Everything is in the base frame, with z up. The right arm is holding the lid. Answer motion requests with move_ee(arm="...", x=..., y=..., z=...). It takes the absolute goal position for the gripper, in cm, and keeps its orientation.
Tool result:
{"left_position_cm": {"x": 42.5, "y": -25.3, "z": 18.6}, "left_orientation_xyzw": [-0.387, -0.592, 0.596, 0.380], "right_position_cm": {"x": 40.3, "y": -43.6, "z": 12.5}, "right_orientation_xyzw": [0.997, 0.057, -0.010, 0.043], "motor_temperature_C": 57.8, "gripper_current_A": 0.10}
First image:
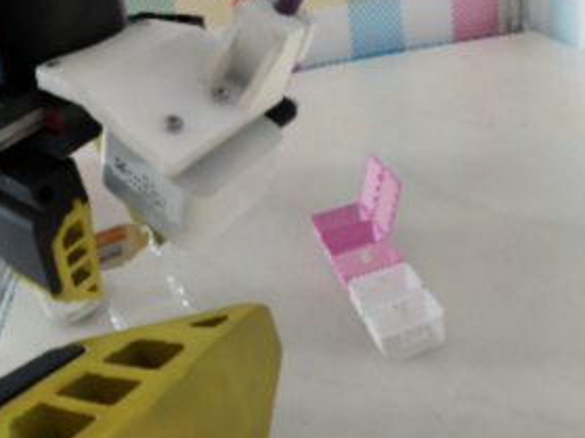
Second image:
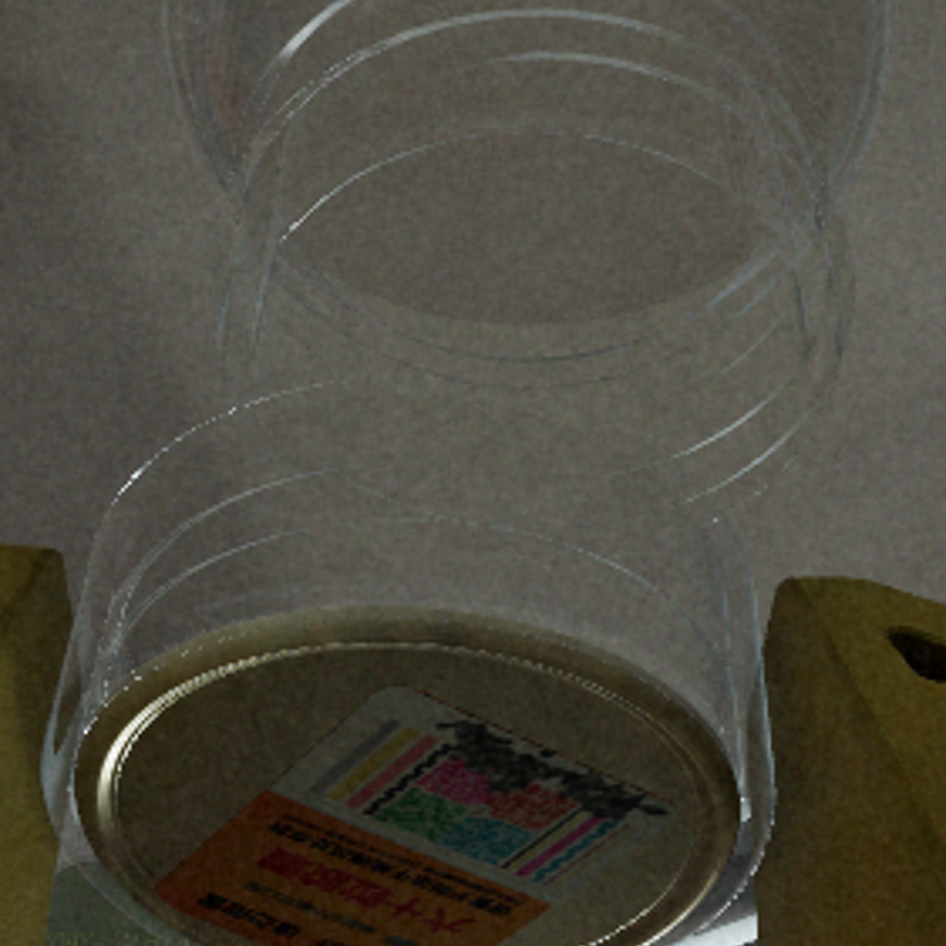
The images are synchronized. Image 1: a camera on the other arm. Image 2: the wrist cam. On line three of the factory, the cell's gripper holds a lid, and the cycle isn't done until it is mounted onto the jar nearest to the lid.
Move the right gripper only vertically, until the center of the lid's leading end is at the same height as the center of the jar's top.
move_ee(arm="right", x=40.3, y=-43.6, z=12.1)
